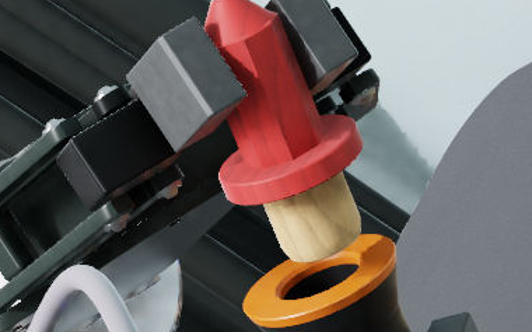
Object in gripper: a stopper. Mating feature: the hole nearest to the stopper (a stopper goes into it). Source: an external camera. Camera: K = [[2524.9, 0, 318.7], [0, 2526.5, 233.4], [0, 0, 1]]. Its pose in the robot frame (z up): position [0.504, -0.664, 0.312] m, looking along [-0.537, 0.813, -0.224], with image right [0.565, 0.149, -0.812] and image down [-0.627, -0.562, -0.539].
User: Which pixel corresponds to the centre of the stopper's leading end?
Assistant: [326, 244]

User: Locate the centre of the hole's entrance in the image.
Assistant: [318, 275]

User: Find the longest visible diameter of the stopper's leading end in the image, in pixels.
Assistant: 81 px

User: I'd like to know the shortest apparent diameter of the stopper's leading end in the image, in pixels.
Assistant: 28 px

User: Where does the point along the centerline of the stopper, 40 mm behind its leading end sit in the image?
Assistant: [235, 27]

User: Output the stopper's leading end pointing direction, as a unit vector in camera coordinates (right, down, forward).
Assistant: [0.36, 0.87, 0.35]

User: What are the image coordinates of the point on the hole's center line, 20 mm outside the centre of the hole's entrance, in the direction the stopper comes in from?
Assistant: [272, 171]

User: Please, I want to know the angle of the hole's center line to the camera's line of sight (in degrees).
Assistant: 69.4°

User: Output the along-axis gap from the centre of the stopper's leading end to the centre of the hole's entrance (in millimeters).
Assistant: 7.1 mm

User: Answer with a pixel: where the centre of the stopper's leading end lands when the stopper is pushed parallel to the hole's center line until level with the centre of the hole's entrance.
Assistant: [342, 281]

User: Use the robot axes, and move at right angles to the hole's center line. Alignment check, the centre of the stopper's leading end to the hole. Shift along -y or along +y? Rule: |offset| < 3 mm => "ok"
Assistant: +y

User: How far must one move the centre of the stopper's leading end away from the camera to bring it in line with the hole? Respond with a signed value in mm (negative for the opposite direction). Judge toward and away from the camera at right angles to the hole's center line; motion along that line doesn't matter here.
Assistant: 7.0

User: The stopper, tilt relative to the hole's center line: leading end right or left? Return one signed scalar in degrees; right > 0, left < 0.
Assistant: -1.1

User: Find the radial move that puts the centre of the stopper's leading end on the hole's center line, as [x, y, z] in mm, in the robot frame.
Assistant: [-5.2, 5.3, 2.2]

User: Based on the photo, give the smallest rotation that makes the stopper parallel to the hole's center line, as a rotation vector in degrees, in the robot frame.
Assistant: [0, -1, 0]
